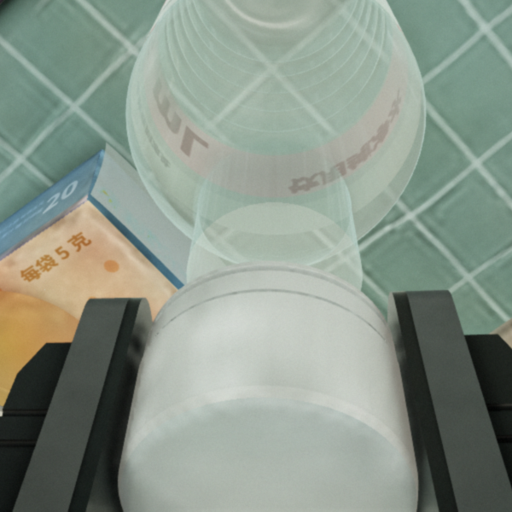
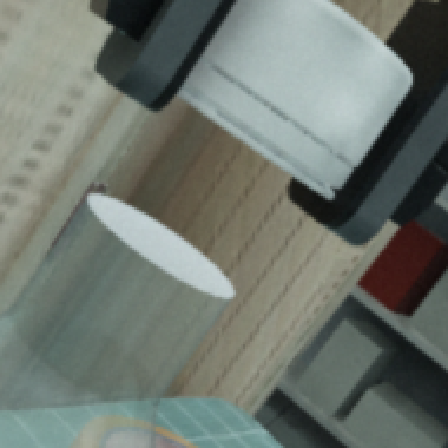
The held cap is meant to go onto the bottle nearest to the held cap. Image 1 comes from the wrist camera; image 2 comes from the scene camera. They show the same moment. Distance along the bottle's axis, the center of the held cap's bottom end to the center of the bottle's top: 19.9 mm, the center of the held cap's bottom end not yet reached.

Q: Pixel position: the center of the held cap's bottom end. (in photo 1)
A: (269, 359)
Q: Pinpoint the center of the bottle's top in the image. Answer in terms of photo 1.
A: (274, 279)
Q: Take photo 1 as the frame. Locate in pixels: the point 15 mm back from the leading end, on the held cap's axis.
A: (268, 458)
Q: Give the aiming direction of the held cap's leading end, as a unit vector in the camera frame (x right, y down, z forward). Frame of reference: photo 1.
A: [0.05, -0.51, 0.86]
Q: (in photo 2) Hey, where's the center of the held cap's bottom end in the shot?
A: (244, 139)
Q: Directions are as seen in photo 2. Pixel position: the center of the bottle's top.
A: (162, 245)
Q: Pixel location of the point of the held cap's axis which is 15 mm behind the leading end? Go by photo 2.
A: (303, 51)
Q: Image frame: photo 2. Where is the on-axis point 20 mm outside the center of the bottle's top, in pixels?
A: (239, 134)
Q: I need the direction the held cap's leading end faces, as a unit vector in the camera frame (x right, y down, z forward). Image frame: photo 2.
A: [-0.57, 0.81, 0.12]
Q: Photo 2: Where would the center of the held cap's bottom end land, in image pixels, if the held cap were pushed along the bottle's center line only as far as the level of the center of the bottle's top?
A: (166, 250)
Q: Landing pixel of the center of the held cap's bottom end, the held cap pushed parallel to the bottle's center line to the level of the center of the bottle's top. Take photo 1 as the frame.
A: (270, 270)
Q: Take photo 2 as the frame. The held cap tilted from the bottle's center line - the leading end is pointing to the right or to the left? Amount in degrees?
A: 0.6° right
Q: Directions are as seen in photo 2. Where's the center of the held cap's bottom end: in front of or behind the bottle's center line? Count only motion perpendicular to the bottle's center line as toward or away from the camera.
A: in front
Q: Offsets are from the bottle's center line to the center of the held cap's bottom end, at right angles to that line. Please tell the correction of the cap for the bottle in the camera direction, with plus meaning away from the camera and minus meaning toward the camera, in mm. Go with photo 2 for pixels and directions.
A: +1.4 mm
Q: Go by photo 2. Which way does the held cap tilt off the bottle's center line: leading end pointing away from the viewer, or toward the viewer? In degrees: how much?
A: 3.2° toward
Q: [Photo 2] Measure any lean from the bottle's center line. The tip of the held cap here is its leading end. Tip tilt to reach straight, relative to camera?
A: 3.2° away from the camera.
